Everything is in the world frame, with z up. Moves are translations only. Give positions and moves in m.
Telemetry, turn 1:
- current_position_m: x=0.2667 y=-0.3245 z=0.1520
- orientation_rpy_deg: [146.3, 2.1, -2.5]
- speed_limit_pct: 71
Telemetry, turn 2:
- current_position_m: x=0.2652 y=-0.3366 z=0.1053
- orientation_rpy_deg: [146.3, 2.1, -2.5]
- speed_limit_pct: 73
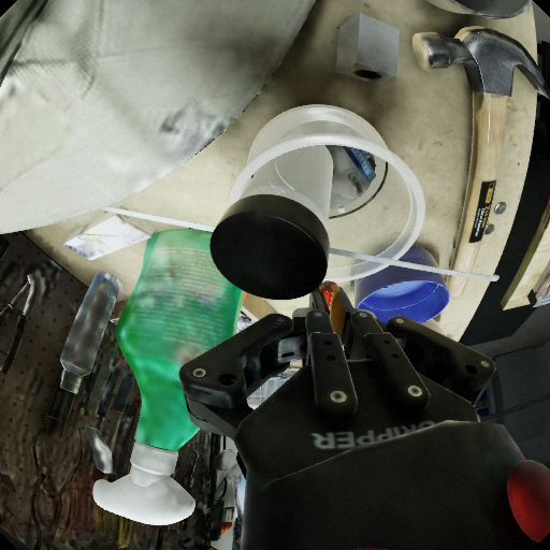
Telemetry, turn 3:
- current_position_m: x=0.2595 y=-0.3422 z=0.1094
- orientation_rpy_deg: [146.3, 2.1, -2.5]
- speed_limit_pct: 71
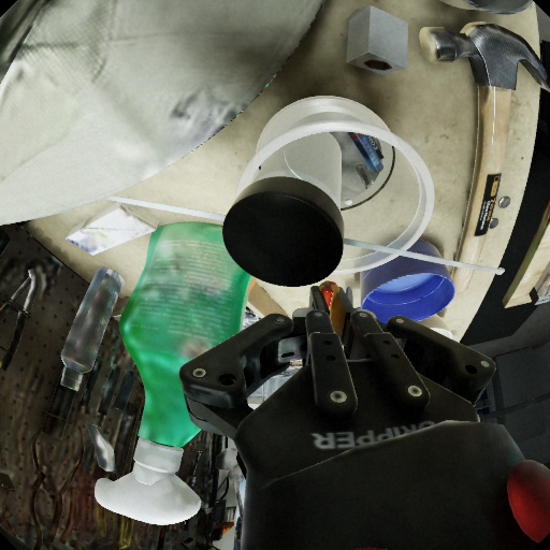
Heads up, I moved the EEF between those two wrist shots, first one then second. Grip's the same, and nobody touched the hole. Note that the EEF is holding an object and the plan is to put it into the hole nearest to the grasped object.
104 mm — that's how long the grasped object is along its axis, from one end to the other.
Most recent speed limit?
71%
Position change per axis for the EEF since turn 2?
x=-0.0057 y=-0.0056 z=0.0041
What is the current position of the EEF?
x=0.2595 y=-0.3422 z=0.1094
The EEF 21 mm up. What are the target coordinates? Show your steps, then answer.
Now at x=0.2595 y=-0.3422 z=0.1094
Move by x=0.0000 y=0.0000 z=0.0210
x: 0.2595 + 0.0000 = 0.2595
y: -0.3422 + 0.0000 = -0.3422
z: 0.1094 + 0.0210 = 0.1304
Answer: x=0.2595 y=-0.3422 z=0.1304
